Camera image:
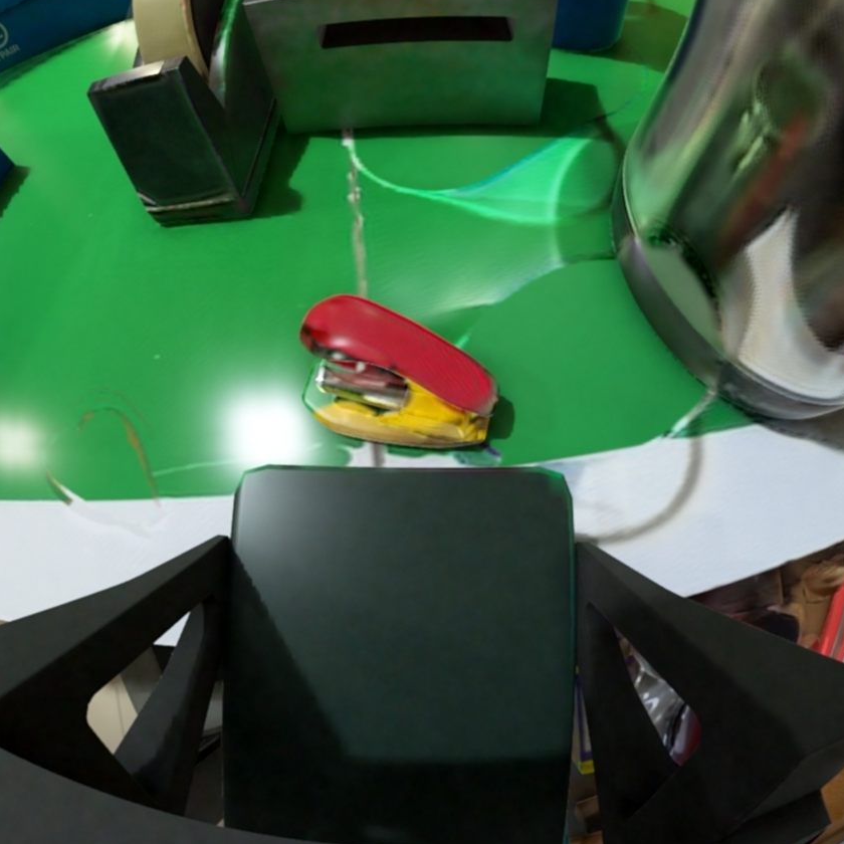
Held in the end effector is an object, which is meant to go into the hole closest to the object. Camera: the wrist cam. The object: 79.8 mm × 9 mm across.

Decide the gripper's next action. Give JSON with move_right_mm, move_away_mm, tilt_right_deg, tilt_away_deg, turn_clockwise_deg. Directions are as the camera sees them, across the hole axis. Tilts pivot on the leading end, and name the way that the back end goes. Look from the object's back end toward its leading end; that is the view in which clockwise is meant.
{"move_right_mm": 2.9, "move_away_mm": -0.1, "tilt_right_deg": -1, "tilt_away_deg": 3, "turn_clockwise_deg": -3}
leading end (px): [402, 469]
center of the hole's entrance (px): [415, 29]
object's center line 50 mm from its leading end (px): [398, 682]
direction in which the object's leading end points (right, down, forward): [0.03, -0.92, 0.39]
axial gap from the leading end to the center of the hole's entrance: 177.5 mm
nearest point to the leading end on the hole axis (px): [415, 469]
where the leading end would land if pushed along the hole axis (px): [408, 29]
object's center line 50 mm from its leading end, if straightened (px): [396, 679]
